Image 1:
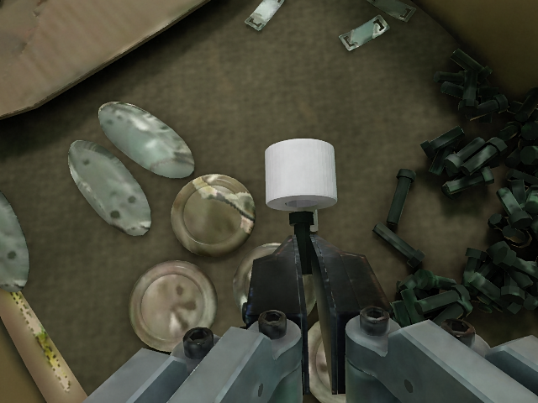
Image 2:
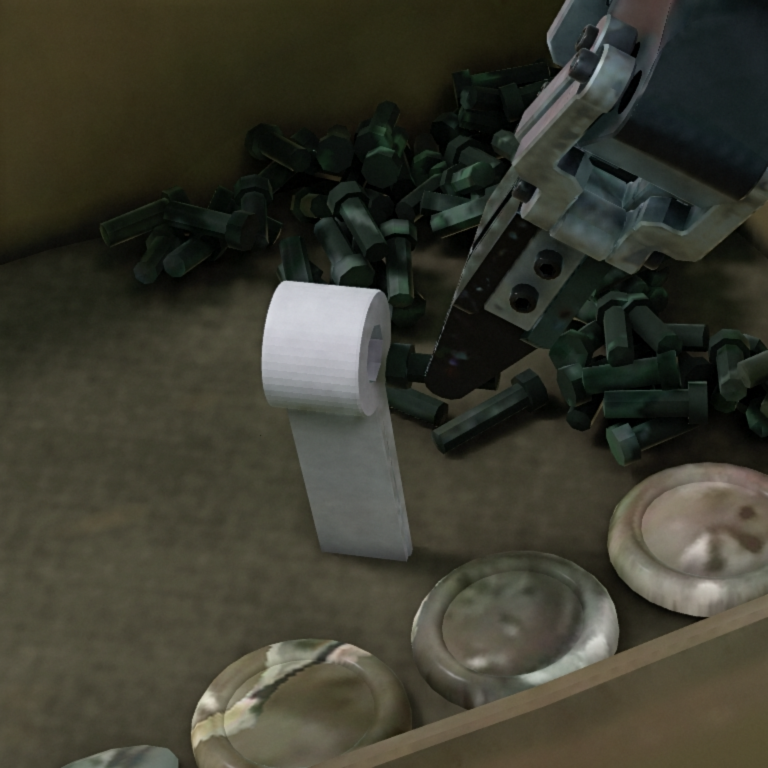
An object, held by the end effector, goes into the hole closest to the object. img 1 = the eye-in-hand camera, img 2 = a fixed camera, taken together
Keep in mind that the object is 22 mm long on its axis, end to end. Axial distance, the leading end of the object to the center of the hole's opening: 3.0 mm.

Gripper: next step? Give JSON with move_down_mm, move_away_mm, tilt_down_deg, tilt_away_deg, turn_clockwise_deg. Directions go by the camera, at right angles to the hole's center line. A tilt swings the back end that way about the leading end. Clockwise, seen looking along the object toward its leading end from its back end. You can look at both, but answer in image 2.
{"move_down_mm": -1.9, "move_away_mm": -1.7, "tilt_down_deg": 0, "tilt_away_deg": -1, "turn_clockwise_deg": 0}
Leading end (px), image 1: (301, 213)
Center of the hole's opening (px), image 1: (301, 203)
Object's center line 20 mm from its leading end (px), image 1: (304, 270)
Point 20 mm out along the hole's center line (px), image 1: (303, 260)
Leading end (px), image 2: (390, 365)
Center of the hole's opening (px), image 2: (374, 353)
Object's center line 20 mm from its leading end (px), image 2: (490, 375)
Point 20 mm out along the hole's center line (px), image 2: (474, 363)
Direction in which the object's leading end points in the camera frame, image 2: [-0.97, -0.10, 0.22]
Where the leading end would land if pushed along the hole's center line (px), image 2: (375, 363)
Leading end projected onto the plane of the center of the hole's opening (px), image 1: (301, 205)
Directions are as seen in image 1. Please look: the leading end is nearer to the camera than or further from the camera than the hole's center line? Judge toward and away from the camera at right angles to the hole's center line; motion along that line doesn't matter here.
Further
